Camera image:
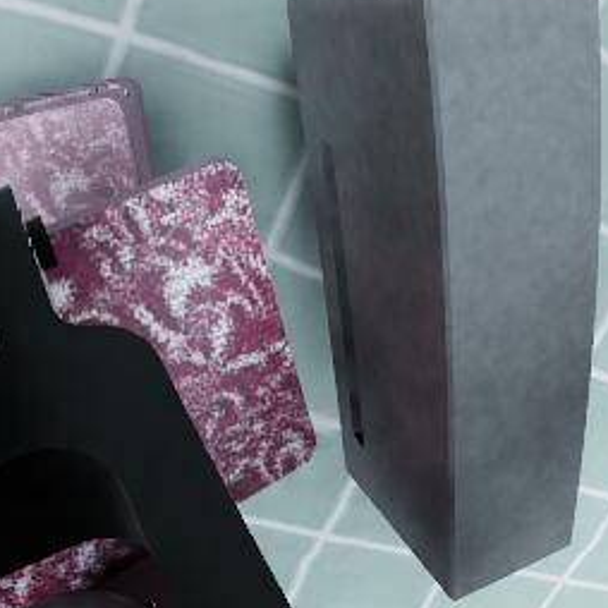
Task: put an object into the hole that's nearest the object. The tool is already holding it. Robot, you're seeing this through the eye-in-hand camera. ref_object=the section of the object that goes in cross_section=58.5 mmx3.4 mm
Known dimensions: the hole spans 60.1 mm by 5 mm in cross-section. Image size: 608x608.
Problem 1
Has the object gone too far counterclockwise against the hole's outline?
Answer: Yes
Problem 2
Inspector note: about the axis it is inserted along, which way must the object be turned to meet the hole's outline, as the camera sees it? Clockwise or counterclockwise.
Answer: clockwise
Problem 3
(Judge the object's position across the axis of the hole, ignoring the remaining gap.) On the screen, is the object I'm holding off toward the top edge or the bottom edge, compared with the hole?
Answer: top
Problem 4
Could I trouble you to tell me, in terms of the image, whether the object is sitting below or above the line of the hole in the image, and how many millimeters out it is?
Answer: Above, 1.9 mm
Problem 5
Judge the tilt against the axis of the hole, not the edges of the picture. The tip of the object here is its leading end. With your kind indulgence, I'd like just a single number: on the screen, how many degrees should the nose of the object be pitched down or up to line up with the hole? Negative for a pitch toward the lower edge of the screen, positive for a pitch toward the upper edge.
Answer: -11°
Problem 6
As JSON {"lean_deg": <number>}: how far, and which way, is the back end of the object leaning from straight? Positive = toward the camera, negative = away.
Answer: {"lean_deg": 12}
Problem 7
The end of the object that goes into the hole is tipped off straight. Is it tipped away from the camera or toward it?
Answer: away
